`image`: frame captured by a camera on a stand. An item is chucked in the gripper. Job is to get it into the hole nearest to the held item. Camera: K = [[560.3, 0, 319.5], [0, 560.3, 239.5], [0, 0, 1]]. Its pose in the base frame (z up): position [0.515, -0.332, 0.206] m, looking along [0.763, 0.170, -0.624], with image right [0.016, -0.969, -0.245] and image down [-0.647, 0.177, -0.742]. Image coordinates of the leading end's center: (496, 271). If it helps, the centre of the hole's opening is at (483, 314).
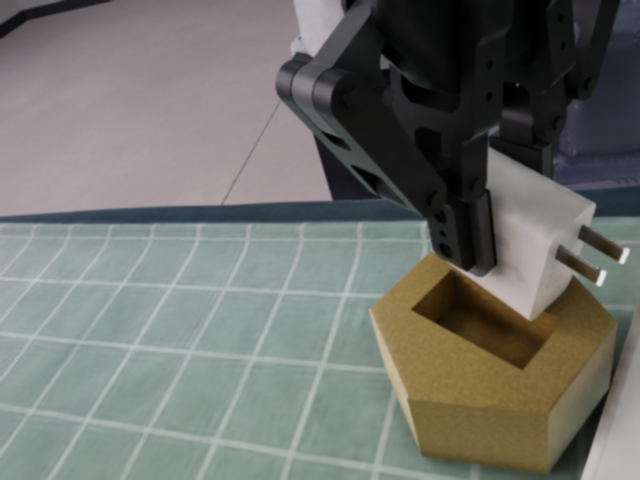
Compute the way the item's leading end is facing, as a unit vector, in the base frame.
[0.14, 0.13, -0.98]

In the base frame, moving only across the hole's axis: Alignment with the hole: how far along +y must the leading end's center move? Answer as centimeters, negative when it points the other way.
0.91

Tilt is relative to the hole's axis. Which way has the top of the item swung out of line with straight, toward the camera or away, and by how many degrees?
Toward the camera, 7°

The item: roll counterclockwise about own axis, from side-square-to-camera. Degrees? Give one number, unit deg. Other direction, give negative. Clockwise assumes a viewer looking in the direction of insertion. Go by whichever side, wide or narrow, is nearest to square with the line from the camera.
-31

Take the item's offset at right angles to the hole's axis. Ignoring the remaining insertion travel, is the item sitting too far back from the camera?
Yes.

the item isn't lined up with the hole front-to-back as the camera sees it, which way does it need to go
forward, toward the camera

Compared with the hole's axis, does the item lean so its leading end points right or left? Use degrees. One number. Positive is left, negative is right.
8

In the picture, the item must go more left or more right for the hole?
More left

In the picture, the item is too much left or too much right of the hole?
Too much right

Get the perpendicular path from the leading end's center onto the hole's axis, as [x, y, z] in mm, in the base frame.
[-16.3, 9.1, 0.0]

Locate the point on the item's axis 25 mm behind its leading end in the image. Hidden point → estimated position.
(503, 230)

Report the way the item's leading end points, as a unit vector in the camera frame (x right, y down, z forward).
[0.12, 0.66, 0.74]

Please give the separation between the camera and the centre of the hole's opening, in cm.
23.6 cm

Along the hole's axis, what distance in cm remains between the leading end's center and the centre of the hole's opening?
0.65 cm

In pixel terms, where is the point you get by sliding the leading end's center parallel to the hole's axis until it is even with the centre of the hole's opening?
(497, 282)

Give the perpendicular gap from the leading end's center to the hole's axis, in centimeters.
1.87
